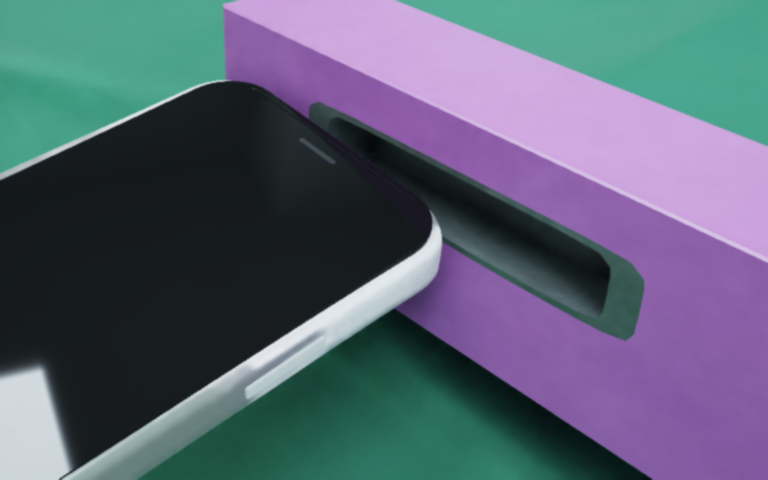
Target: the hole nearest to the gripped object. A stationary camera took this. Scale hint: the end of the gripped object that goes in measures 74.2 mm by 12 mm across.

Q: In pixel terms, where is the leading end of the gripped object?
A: (344,158)
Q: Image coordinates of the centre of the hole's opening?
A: (451,208)
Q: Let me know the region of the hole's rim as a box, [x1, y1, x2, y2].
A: [328, 120, 610, 311]
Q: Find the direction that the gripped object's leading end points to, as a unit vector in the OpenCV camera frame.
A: [0.73, -0.45, 0.52]
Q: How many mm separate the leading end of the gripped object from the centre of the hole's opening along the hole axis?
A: 2.0 mm
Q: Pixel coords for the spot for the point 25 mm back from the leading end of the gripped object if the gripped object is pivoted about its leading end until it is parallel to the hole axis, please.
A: (249,192)
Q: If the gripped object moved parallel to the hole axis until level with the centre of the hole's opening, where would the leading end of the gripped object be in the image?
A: (350,156)
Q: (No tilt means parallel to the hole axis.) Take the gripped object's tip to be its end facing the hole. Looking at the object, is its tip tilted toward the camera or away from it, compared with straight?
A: toward
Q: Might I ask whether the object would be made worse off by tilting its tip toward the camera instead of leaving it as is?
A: Yes
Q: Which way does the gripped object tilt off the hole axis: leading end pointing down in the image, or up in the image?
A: Up
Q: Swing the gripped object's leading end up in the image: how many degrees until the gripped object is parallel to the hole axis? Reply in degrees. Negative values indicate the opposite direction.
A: -7.4
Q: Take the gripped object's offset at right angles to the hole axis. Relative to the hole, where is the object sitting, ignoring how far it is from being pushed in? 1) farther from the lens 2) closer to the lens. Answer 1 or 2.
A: 1
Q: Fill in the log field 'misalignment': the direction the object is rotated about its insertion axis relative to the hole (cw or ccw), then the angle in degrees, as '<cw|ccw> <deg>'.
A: cw 8.9
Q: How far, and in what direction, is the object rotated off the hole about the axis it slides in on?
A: 8.9 degrees clockwise
